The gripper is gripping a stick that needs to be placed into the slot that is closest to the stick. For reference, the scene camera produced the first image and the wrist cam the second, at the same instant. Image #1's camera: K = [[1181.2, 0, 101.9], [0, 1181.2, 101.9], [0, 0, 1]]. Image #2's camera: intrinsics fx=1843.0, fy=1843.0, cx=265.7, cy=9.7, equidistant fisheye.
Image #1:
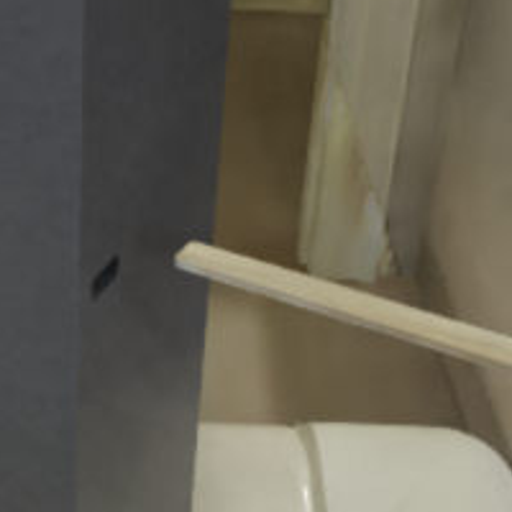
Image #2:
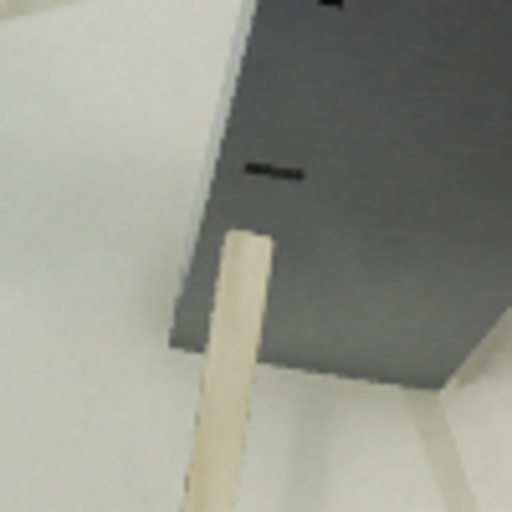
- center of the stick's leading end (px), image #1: (182, 253)
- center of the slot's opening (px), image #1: (104, 278)
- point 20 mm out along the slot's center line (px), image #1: (257, 330)
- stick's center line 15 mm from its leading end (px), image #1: (307, 295)
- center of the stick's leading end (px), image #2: (249, 235)
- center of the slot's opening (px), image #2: (273, 172)
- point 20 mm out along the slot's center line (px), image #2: (248, 343)
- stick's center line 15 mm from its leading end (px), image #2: (227, 372)
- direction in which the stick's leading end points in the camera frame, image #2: [0.15, -0.89, 0.43]
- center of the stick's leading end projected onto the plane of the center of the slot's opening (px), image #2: (264, 139)
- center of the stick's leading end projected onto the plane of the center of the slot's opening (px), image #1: (98, 226)

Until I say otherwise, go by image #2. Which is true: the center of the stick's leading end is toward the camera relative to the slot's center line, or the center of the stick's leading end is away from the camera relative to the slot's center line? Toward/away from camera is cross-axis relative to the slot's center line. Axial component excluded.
toward

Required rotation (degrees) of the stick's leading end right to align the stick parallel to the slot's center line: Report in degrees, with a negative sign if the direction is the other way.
-1

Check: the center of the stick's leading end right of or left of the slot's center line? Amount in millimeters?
left, 2 mm

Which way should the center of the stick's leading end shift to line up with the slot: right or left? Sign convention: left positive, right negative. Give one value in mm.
-2
